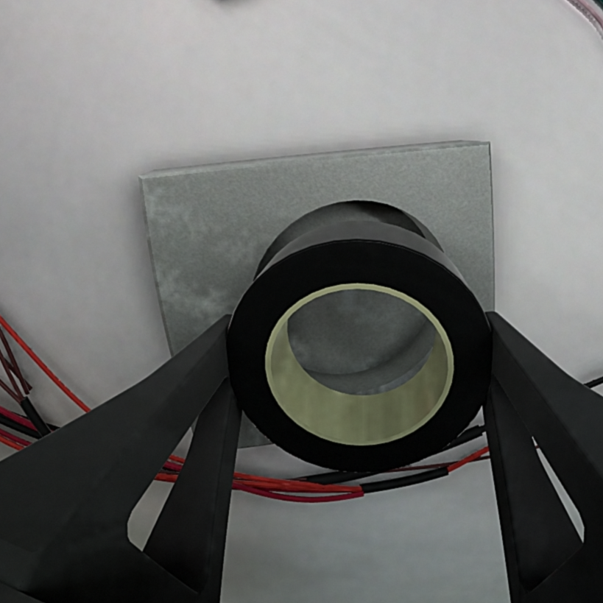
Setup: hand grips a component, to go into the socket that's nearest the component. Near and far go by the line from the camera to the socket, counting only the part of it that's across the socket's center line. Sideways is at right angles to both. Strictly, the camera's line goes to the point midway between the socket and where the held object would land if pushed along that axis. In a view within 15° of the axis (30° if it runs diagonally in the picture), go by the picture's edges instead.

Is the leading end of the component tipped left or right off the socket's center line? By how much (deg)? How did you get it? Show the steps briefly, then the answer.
Leading end at [361, 332]
20 mm back along its center line: [359, 370]
If it were straight, that would be at [384, 369]
The difference has a component of 21.3 px left
At about 4.72 px/mm, that's 21.3 / 4.72 = 4.5 mm
Its tail end leans asin(4.5 / 20) = 13° that way, so its leading end points right
Answer: Right, 13 deg

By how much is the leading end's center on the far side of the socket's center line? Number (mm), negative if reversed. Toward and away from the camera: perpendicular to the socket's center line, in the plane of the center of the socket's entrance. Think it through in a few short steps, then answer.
Leading end at [361, 332], socket at [355, 303]
Gap along the axis ≈ 20.7 mm
Pushed straight in, it lands at [343, 304]
Its miss has a component of 5.9 px toward the camera
Scale that way ≈ 3.12 px/mm
Offset = 5.9 / 3.12 = 1.9 mm
Answer: -1.9

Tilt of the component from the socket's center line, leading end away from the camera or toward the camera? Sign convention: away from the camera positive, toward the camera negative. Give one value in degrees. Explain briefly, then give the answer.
Leading end at [361, 332]
20 mm back along its center line: [359, 370]
If it were straight, that would be at [384, 369]
The difference has a component of 11.0 px toward the camera
At about 3.95 px/mm, that's 11.0 / 3.95 = 2.8 mm
Its tail end leans asin(2.8 / 20) = 8° that way, so its leading end points away from the camera
Answer: 8

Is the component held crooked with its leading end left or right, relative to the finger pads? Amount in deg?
0 deg
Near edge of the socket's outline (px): [302, 216]
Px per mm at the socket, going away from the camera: 3.1
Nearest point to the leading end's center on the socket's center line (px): [375, 331]
